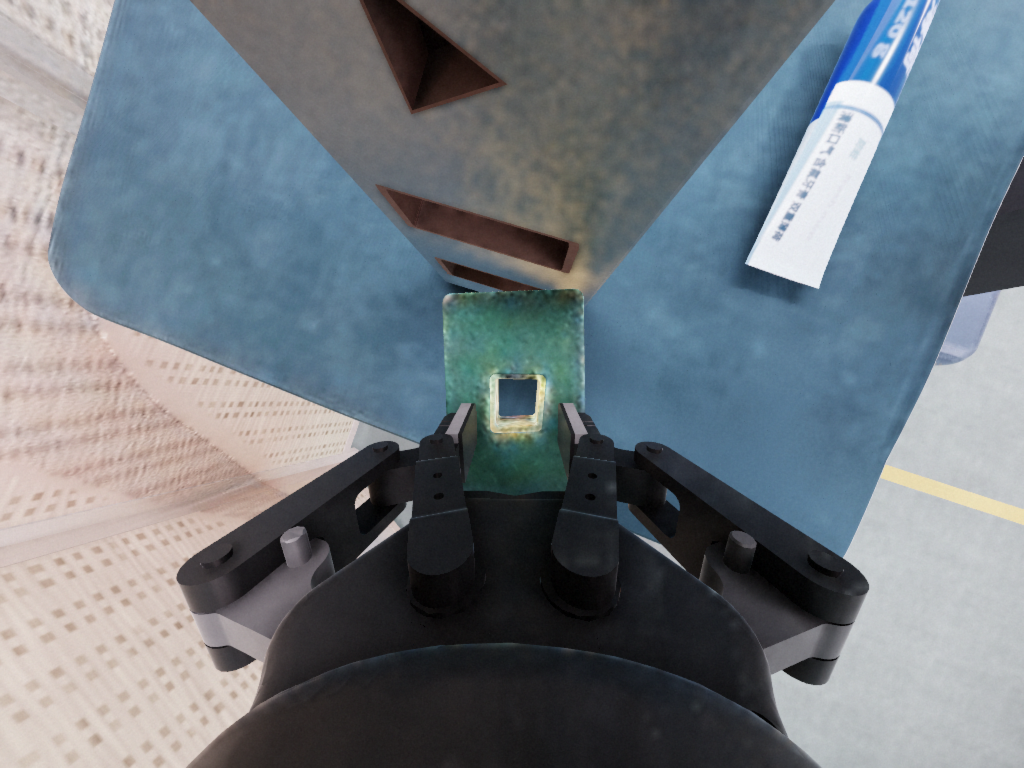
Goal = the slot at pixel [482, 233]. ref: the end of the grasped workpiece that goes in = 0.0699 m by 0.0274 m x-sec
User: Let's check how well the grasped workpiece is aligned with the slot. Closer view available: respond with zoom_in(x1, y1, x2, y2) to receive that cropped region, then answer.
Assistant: zoom_in(260, 130, 770, 640)
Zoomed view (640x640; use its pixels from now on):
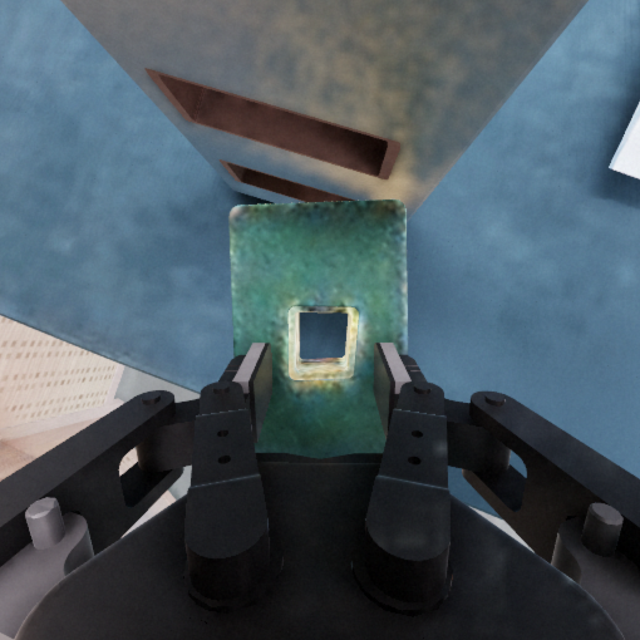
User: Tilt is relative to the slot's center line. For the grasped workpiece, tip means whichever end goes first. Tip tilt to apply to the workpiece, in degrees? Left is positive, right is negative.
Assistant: -19°
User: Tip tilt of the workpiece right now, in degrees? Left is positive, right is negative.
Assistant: +19°
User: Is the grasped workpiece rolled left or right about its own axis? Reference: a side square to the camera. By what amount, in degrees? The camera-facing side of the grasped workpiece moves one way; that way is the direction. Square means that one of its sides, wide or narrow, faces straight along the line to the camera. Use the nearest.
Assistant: left, 1°
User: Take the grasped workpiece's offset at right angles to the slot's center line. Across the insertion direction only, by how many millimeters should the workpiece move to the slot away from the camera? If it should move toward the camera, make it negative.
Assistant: -29.3 mm
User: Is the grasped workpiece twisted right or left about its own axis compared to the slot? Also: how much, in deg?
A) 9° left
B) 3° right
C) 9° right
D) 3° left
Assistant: B
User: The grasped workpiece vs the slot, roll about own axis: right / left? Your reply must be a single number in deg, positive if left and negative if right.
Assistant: -3
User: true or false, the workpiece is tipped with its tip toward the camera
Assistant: true
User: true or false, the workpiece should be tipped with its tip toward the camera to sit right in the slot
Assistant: false
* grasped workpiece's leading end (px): [318, 205]
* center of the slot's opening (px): [278, 130]
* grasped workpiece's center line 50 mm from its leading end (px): [320, 323]
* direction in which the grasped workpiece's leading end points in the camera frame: [-0.02, -0.99, -0.14]
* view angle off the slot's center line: 70°
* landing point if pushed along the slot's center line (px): [327, 176]
